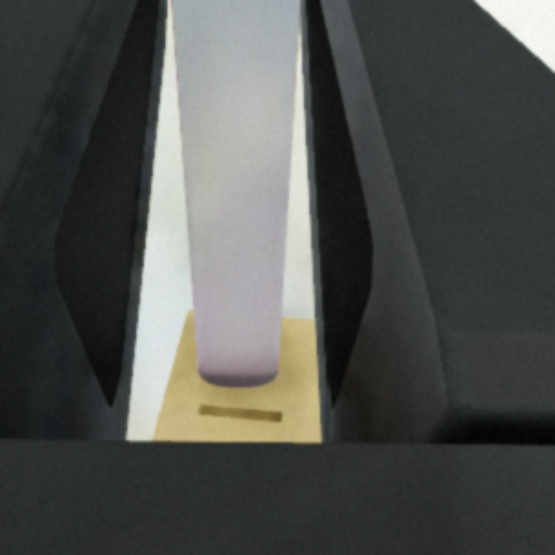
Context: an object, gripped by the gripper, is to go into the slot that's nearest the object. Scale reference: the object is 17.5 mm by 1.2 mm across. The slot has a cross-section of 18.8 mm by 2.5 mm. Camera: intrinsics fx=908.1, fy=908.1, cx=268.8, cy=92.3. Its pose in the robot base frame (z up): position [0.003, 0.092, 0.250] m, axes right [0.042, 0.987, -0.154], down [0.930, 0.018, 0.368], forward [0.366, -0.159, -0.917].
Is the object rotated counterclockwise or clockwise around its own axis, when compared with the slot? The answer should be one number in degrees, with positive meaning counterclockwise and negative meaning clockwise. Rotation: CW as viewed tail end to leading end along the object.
8
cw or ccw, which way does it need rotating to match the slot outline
cw
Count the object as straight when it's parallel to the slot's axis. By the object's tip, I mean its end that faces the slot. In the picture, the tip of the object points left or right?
left
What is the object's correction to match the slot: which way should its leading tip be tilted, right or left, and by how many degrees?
Right, 4 degrees
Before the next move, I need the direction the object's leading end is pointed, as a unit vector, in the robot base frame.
[0.91, -0.12, -0.40]
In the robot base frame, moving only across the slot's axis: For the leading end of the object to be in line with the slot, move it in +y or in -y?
+y
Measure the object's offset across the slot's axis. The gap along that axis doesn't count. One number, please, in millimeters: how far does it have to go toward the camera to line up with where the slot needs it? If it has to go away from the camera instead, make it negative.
+6 mm
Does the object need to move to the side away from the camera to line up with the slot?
No
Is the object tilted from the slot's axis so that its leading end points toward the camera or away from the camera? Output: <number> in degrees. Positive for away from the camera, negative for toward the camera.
9
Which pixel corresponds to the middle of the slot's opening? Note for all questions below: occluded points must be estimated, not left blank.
[239, 413]
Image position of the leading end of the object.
[238, 385]
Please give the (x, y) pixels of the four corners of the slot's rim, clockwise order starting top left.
[199, 404], [282, 412], [281, 422], [196, 414]
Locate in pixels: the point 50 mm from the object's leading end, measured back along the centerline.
[237, 259]
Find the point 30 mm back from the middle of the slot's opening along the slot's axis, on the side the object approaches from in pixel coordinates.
[226, 326]
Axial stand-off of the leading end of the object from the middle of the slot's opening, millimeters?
2 mm
